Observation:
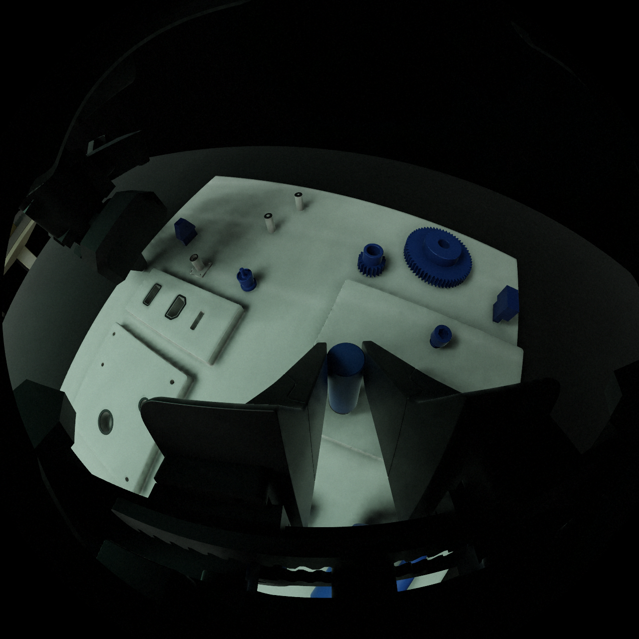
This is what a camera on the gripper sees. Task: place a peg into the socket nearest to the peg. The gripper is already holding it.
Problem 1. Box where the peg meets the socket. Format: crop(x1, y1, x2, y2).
crop(310, 330, 420, 440)
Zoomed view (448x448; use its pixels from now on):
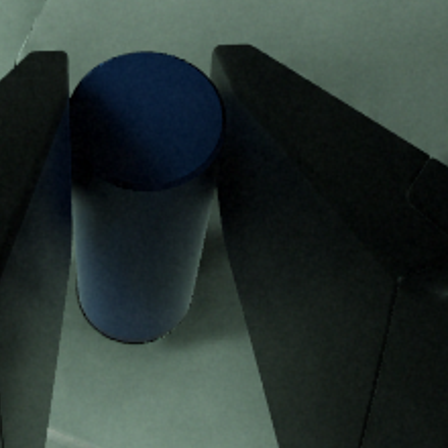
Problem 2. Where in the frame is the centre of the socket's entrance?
[135, 286]
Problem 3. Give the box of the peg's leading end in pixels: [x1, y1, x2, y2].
[78, 238, 192, 343]
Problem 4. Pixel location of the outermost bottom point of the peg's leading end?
[137, 343]
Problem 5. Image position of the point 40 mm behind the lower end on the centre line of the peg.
[144, 158]
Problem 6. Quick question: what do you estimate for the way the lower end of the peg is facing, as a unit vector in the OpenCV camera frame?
[0.06, 0.62, 0.78]
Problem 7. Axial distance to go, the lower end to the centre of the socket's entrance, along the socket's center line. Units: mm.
Can't tell exactly from nearly end-on: roughly 5 to 22 mm. A side view would settle it.
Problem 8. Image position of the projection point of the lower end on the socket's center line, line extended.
[137, 279]
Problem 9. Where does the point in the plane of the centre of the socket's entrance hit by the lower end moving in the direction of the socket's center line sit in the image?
[133, 296]
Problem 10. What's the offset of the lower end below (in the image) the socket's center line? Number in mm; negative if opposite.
1.5
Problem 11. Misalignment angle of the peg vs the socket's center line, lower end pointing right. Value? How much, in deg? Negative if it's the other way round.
0
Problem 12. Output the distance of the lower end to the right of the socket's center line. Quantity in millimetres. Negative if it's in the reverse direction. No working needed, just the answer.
-0.3
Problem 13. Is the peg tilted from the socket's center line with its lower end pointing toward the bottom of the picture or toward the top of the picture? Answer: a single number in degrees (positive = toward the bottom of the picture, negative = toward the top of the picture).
12
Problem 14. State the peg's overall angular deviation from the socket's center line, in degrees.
12 degrees
